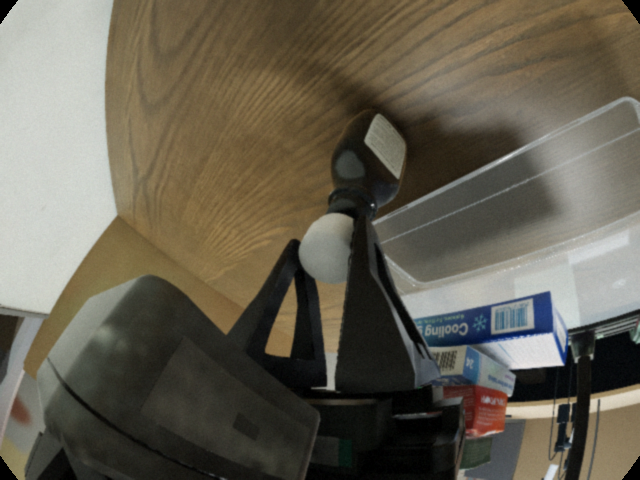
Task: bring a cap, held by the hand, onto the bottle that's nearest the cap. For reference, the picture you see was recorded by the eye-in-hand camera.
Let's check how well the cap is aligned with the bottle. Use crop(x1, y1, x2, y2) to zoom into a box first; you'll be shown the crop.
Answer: crop(290, 180, 390, 280)
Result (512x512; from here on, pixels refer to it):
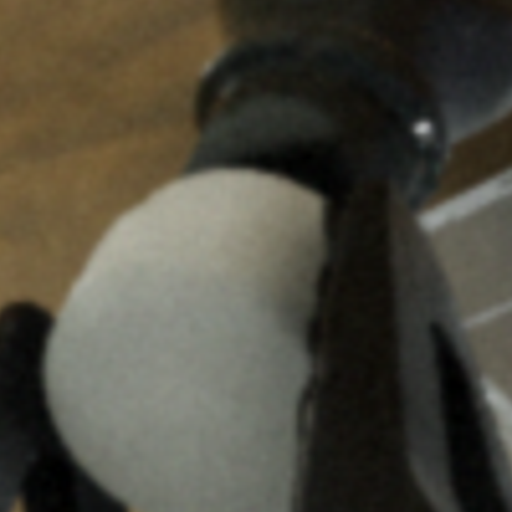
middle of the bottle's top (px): [277, 236]
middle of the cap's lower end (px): [247, 298]
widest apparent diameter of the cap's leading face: 283 px
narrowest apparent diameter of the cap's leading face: 240 px
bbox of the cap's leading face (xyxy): [112, 167, 387, 417]
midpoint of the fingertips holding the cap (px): [211, 273]
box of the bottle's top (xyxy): [170, 154, 388, 311]
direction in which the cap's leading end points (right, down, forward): [0.28, -0.48, 0.83]
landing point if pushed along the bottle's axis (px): [271, 239]
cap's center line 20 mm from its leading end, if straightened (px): [181, 457]

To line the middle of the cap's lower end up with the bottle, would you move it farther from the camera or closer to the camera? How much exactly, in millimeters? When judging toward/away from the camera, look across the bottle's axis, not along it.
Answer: closer, 1 mm

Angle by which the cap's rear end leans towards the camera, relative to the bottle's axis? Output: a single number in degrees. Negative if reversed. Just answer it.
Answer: +22.6

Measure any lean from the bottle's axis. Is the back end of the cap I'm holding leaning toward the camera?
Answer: Yes.
